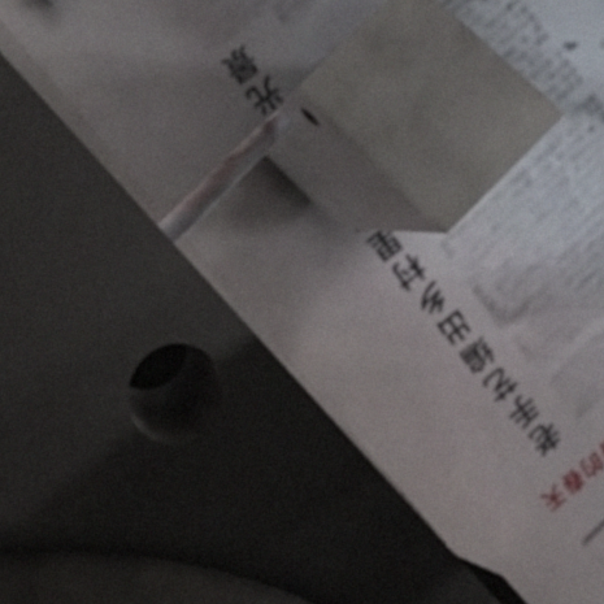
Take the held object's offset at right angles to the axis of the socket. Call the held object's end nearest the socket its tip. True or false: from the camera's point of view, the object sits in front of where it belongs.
True

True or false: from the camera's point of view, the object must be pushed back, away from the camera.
True

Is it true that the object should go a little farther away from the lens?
Yes

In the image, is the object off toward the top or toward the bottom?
Top

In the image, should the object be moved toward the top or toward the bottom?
Bottom

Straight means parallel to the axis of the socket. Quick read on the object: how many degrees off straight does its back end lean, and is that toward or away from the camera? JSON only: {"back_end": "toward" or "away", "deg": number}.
{"back_end": "toward", "deg": 6}
